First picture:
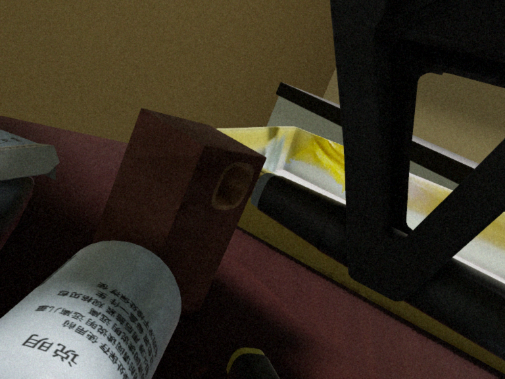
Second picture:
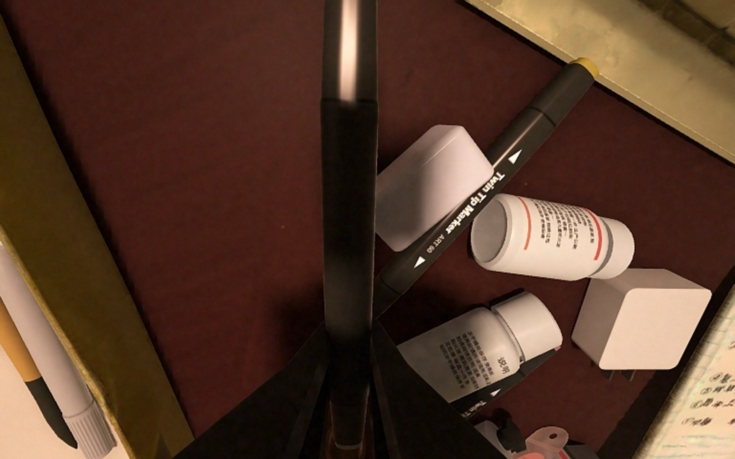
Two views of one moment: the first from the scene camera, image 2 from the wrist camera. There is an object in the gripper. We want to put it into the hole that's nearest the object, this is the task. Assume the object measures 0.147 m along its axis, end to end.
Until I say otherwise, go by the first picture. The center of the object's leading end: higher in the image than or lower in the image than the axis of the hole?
Higher
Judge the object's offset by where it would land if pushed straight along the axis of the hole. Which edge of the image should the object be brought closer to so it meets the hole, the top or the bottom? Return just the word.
bottom
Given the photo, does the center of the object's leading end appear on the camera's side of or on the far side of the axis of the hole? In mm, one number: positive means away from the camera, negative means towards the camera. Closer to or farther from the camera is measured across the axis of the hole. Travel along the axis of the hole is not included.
-1.6
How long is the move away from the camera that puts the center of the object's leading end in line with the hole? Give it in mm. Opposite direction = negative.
1.6
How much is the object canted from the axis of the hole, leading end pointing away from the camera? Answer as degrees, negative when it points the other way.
-5
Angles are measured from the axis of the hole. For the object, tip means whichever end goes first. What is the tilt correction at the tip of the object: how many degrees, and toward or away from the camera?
5° away from the camera
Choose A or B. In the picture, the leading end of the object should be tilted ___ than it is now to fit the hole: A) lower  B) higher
B
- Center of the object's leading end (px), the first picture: (261, 188)
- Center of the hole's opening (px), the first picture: (233, 186)
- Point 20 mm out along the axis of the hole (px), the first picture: (279, 216)
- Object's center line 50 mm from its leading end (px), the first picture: (415, 271)
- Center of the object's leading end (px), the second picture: (348, 436)
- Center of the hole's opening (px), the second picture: (345, 443)
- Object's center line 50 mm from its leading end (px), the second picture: (349, 333)
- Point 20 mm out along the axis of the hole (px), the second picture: (350, 407)
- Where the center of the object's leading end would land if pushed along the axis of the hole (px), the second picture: (346, 454)
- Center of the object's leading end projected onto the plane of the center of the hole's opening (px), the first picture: (238, 173)
